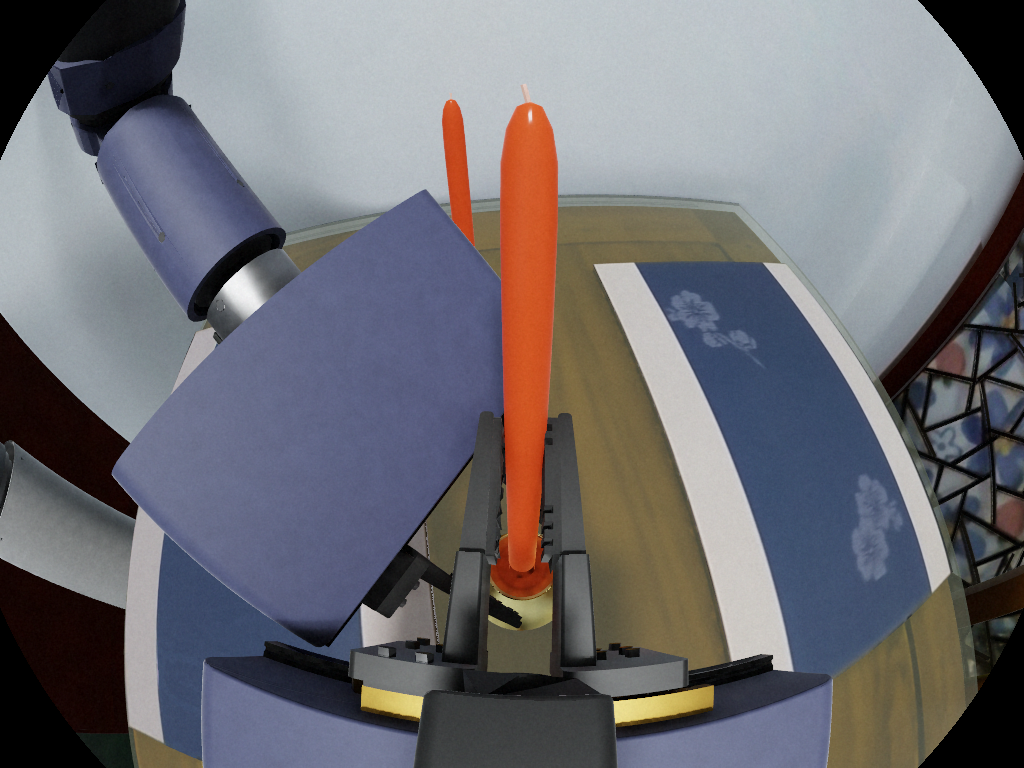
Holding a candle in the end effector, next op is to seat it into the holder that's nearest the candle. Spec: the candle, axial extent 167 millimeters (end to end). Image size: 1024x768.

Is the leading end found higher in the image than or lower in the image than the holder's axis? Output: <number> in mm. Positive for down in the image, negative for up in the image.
0
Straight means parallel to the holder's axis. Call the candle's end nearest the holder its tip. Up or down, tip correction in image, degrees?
Up 14°
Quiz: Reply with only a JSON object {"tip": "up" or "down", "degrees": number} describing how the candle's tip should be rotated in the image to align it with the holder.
{"tip": "up", "degrees": 14}
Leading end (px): [522, 561]
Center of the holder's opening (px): [522, 564]
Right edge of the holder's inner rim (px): [554, 563]
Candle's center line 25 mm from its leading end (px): [522, 536]
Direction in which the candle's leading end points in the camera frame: [0.01, 0.76, 0.65]
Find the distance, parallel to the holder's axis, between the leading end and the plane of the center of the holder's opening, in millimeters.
Hard to tell from nearly end-on: roughly 0 to 18 mm. A side view would settle it.
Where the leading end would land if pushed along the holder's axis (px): [521, 565]
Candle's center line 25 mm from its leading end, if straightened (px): [522, 550]
